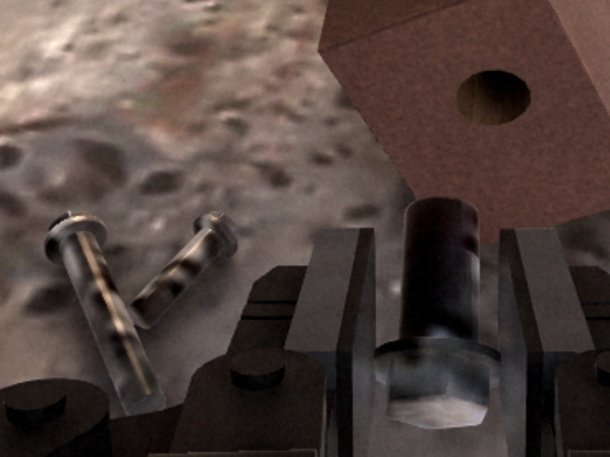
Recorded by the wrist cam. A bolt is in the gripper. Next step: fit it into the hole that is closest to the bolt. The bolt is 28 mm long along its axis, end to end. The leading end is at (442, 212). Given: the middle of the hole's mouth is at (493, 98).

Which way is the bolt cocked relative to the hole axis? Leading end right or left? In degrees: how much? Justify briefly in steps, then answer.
Leading end at (442, 212)
20 mm back along its center line: (435, 353)
If it were straight, that would be at (433, 329)
The difference has a component of 3.1 px right
At about 7.96 px/mm, that's 3.1 / 7.96 = 0.4 mm
Its rear end leans asin(0.4 / 20) = 1° that way, so its leading end points left
Answer: 1° left
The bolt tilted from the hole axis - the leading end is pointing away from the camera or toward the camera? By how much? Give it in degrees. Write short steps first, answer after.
If it were straight, the bolt would be seen about 46° from end-on
It's seen about 62° from end-on
Its rear end leans 62 - 46 = 16° away from the camera, so its leading end points toward the camera
Answer: 16° toward
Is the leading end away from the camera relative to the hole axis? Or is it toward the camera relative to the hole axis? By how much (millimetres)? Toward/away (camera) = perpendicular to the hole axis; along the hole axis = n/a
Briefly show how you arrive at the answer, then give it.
Leading end at (442, 212), hole at (493, 98)
Gap along the axis ≈ 27.3 mm
Pushed straight in, it lands at (452, 85)
Its miss has a component of 10.0 px toward the camera
Scale that way ≈ 4.95 px/mm
Offset = 10.0 / 4.95 = 2.0 mm
Answer: 2.0 mm toward
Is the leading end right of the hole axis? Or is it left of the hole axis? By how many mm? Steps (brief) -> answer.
Leading end at (442, 212), hole at (493, 98)
Gap along the axis ≈ 27.3 mm
Pushed straight in, it lands at (452, 85)
Its miss has a component of 41.2 px left
Scale that way ≈ 6.45 px/mm
Offset = 41.2 / 6.45 = 6.4 mm
Answer: 6.4 mm left
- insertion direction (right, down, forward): [0.06, -0.60, 0.80]
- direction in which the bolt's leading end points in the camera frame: [0.05, -0.80, 0.59]
